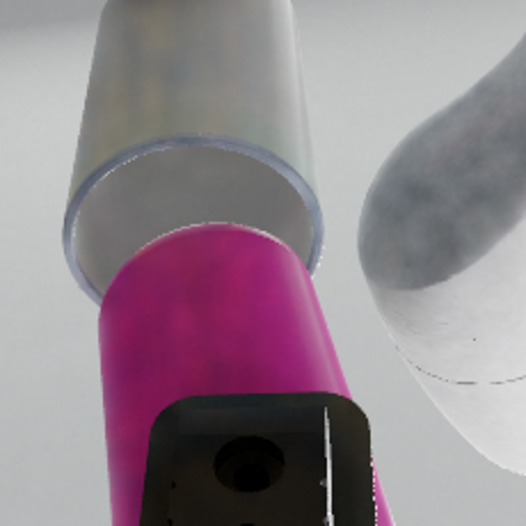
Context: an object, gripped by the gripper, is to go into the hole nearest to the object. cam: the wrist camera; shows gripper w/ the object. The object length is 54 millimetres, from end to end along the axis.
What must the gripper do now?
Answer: Tilt the object's tail end 9° left, pivoting on its leading end. Shift the object 1.0 mm left and 6.6 mm to the near side. Then slide it straight in.
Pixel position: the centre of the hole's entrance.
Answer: [193, 243]
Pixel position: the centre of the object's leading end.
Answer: [202, 294]
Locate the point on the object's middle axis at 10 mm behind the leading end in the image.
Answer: [216, 345]
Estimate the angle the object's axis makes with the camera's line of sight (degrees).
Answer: 43°
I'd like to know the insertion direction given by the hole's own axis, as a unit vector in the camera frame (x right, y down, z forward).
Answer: [0.01, -0.54, 0.84]
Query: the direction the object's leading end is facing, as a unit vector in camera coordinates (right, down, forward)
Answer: [-0.15, -0.51, 0.85]
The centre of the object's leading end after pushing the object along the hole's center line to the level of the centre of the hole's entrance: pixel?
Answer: [202, 278]
